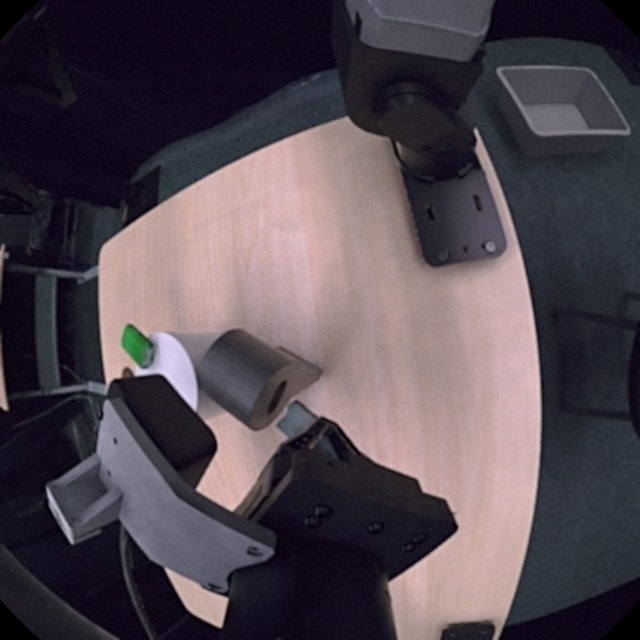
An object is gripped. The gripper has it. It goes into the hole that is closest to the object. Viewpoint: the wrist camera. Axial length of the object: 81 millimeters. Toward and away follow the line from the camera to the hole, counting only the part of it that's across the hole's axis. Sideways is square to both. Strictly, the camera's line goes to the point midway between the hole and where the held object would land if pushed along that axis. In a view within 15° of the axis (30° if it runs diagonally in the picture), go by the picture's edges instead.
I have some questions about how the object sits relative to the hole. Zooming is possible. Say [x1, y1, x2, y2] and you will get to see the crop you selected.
[230, 360, 360, 490]
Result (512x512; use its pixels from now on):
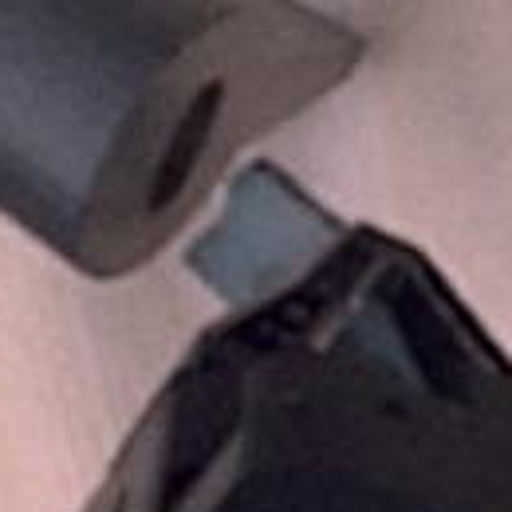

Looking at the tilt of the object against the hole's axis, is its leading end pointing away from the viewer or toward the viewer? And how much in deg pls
away, 1°

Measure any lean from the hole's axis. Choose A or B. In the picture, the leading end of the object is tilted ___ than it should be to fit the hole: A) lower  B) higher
B

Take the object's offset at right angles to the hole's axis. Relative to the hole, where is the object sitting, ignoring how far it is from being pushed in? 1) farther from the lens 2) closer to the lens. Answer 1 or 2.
1

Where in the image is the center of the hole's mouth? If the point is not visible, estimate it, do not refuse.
[185, 147]

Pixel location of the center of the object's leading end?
[224, 209]

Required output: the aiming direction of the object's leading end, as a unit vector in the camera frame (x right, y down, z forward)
[-0.74, -0.54, 0.40]

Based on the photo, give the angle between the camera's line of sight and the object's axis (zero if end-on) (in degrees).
73°

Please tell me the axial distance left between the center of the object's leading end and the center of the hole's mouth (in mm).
9.7 mm

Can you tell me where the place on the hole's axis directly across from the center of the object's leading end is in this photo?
[232, 177]

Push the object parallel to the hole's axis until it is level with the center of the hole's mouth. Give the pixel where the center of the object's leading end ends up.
[179, 179]

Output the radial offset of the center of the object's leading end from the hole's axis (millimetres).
8.2 mm
